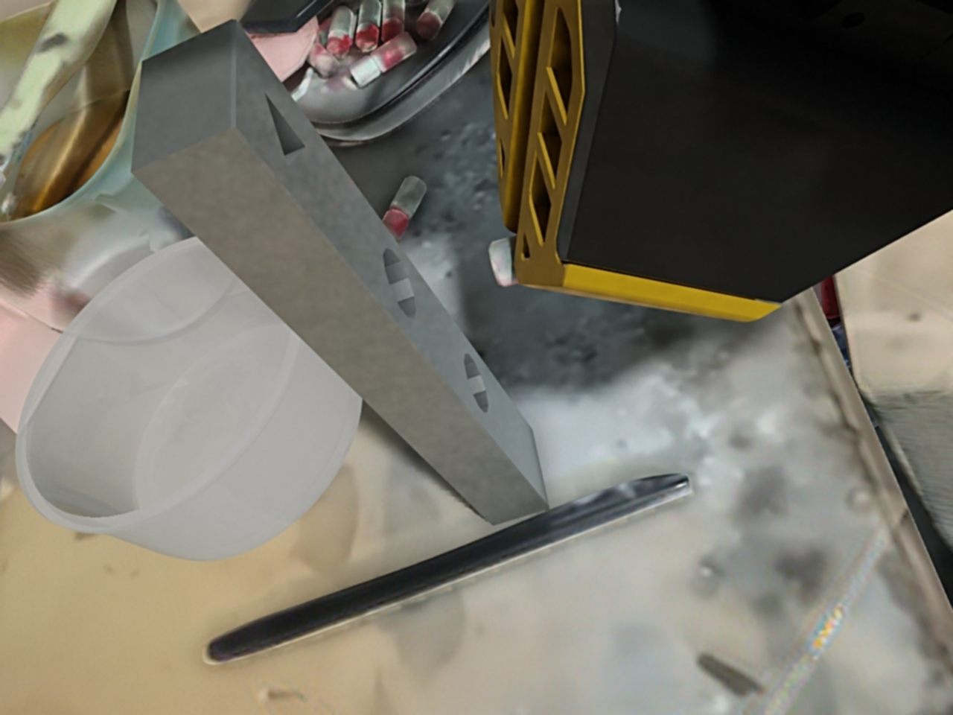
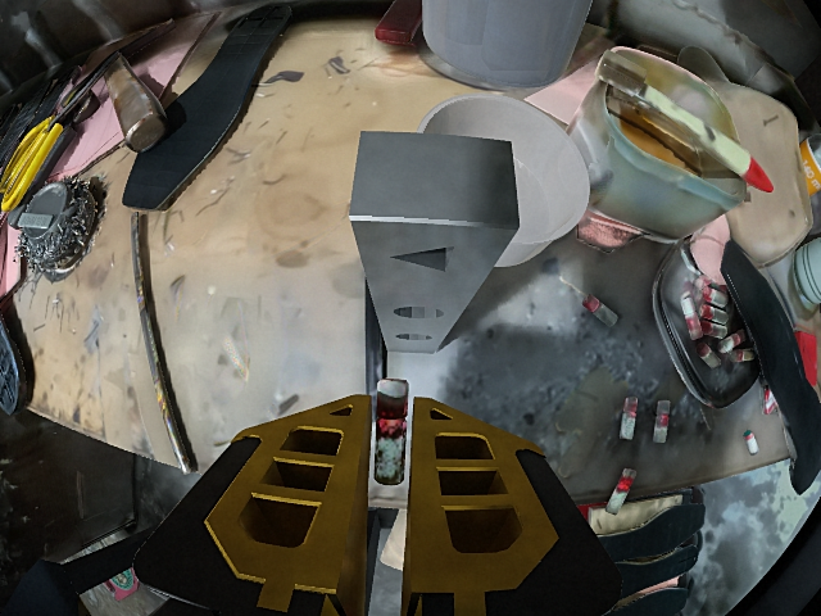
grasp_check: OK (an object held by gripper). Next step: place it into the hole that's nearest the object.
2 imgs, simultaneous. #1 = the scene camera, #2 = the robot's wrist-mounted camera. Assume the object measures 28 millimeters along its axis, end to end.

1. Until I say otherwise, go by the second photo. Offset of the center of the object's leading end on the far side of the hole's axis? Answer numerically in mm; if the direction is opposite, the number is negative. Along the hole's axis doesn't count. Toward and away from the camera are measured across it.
-2
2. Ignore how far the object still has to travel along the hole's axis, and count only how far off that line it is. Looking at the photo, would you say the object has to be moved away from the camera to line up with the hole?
Yes
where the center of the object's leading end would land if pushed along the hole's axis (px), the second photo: (397, 310)
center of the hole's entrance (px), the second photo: (418, 313)
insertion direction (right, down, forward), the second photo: [0.04, -0.97, 0.24]
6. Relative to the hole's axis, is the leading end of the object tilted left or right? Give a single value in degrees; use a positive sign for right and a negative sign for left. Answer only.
0
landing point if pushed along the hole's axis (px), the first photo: (398, 301)
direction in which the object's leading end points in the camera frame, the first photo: [-0.96, 0.25, 0.11]
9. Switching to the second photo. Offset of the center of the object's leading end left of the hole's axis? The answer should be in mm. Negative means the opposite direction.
6
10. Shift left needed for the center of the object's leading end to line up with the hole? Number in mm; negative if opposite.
-6
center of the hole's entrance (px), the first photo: (400, 283)
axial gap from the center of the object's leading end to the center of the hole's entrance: 19 mm
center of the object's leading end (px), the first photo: (493, 265)
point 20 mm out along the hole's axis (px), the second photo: (415, 385)
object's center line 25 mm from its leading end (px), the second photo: (389, 470)
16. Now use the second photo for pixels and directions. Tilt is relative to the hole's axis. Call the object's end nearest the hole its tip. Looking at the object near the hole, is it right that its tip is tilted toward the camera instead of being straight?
Yes
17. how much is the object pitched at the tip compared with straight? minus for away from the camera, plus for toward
+7°
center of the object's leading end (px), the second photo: (393, 379)
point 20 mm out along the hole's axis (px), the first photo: (498, 246)
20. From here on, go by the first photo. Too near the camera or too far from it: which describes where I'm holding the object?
Too near the camera.
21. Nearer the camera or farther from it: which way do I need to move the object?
Farther from it.
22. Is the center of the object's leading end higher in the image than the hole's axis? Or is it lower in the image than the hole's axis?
lower
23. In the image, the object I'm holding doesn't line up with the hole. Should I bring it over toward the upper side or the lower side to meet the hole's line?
upper
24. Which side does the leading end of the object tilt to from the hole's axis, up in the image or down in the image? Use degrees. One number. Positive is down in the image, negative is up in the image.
-5
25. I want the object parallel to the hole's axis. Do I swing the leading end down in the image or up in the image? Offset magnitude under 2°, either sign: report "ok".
down
